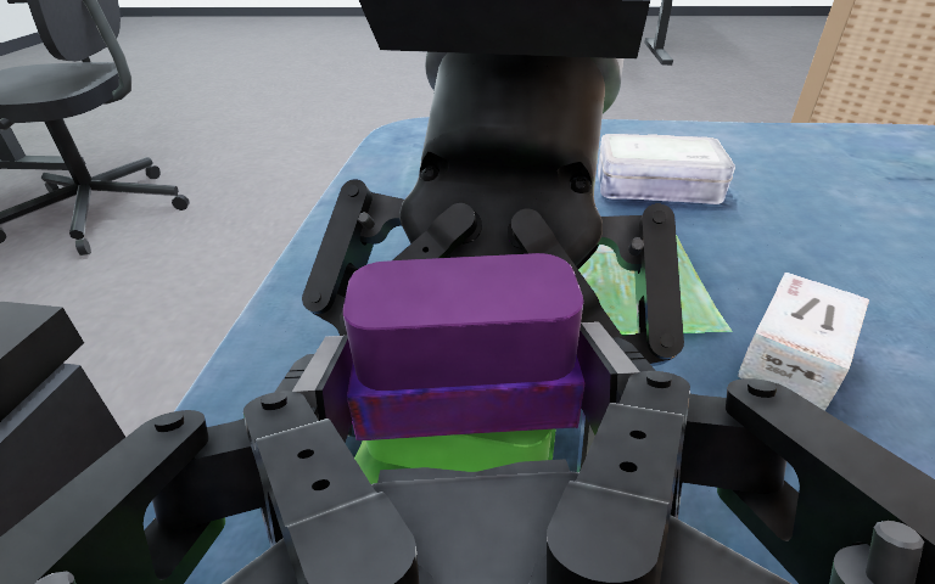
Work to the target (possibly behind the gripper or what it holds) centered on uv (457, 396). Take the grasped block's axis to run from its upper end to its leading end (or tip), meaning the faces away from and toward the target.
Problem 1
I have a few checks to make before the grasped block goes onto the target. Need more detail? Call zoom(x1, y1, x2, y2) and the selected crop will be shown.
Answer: zoom(310, 170, 670, 530)
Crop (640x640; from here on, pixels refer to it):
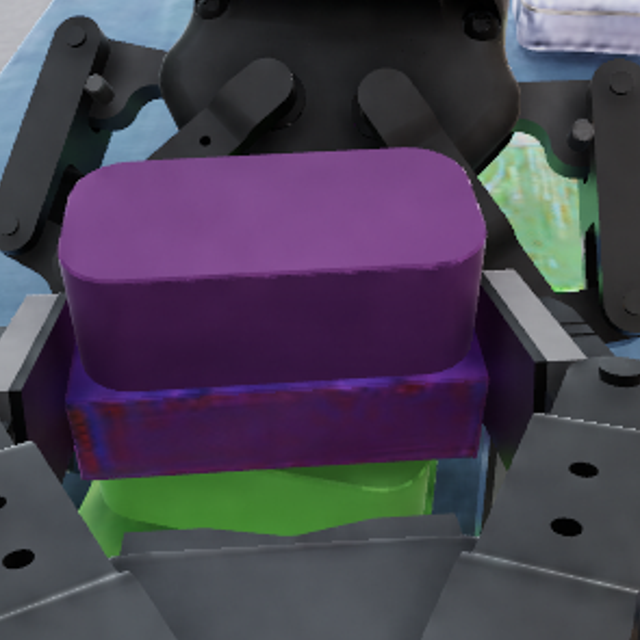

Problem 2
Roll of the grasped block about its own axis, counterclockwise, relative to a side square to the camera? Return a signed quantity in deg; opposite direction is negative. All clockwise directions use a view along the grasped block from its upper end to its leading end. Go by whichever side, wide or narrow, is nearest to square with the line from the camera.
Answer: 1

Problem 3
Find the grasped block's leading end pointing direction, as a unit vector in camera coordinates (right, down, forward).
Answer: [0.02, 0.79, 0.62]

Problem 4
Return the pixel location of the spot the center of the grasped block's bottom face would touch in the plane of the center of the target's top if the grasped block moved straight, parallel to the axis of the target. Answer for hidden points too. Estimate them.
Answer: [277, 407]

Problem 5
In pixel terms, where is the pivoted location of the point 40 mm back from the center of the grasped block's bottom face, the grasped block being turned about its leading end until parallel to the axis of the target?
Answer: [272, 213]

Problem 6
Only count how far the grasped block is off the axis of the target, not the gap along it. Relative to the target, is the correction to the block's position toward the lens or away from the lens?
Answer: Away from the lens

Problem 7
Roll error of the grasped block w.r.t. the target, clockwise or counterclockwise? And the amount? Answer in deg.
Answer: Counterclockwise, 16°

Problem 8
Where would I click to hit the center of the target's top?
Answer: [262, 401]

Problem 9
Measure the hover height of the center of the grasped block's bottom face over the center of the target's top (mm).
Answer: 2.8 mm

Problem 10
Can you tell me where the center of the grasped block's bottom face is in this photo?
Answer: [276, 396]

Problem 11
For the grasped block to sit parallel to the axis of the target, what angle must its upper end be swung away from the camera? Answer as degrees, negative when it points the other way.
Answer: 1
